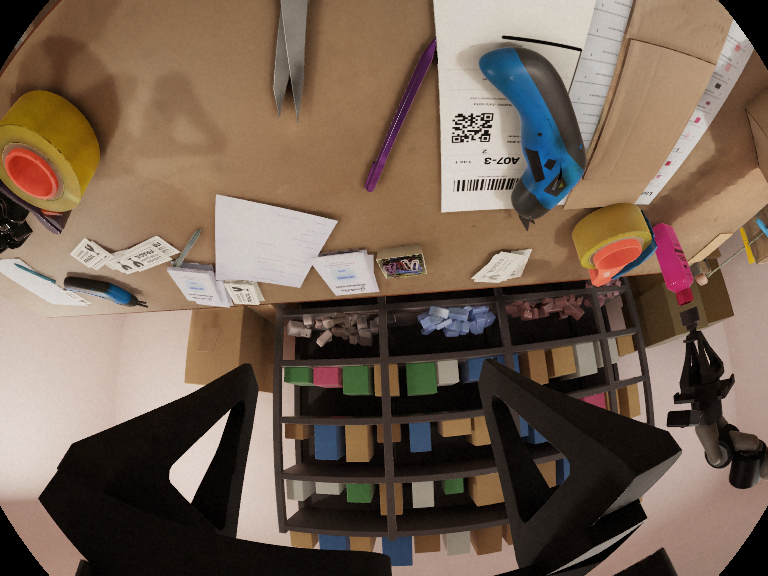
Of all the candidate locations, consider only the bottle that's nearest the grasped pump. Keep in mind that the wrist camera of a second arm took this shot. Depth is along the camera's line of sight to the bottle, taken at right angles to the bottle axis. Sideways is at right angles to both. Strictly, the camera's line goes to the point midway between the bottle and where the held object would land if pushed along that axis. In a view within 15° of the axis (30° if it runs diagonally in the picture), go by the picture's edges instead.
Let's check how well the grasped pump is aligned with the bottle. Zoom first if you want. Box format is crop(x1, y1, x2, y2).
crop(640, 260, 740, 360)
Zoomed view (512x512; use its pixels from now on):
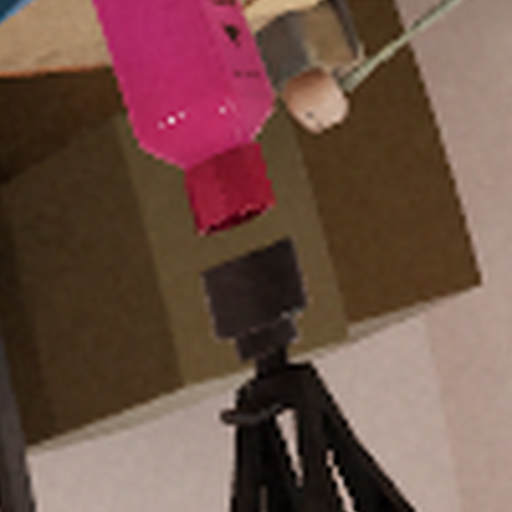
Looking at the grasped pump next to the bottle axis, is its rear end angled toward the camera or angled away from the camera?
Away
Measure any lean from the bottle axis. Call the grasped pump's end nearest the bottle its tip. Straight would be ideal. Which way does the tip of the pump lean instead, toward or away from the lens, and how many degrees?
Toward the lens, 5°
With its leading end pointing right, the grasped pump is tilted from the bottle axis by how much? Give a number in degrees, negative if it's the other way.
0
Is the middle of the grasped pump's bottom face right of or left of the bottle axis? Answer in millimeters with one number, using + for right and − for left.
0
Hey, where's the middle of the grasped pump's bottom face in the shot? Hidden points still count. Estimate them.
x=246, y=255
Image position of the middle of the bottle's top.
x=237, y=219
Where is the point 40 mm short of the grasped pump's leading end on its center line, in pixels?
x=275, y=381
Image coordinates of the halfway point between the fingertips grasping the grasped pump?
x=273, y=373
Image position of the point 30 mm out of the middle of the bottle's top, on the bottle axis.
x=261, y=313
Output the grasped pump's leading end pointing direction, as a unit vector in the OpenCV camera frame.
[-0.12, -0.94, 0.32]
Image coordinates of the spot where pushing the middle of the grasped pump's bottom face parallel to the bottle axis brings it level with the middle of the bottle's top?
x=236, y=220
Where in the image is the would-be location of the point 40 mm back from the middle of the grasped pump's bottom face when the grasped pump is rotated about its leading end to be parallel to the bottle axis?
x=276, y=381
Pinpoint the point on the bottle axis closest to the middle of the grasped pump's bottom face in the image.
x=246, y=254
